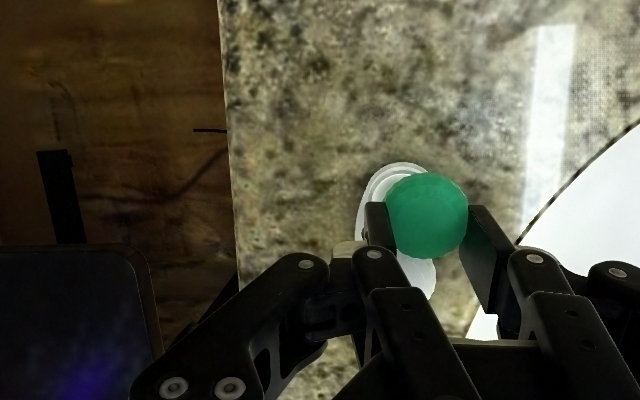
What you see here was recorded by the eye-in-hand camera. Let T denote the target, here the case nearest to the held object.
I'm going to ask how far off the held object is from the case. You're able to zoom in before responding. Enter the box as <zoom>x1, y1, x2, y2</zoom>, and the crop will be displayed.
<zoom>310, 120, 490, 300</zoom>
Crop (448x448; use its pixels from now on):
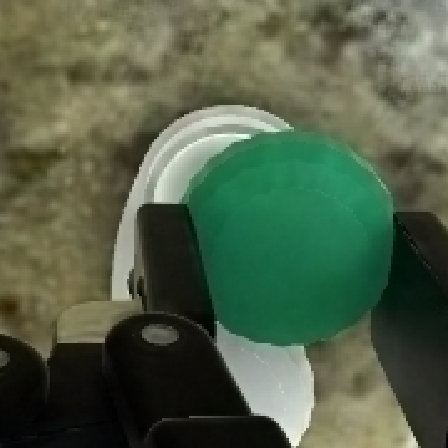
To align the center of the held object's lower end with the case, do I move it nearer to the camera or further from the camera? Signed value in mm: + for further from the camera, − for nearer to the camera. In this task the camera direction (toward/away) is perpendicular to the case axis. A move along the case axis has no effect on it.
-2
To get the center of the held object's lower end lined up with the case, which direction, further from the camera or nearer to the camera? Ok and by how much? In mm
2 mm nearer
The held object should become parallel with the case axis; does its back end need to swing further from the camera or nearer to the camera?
Nearer
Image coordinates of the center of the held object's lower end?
(282, 231)
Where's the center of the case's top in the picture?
(229, 208)
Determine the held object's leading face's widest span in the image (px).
221
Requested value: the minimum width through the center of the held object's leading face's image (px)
198
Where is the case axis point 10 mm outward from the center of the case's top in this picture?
(231, 226)
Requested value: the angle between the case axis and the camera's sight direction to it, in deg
16
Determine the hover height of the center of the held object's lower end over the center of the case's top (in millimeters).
10
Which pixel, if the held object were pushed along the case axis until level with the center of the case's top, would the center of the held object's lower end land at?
(277, 213)
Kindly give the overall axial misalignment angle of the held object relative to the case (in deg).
7
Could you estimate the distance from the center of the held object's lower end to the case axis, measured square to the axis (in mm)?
7
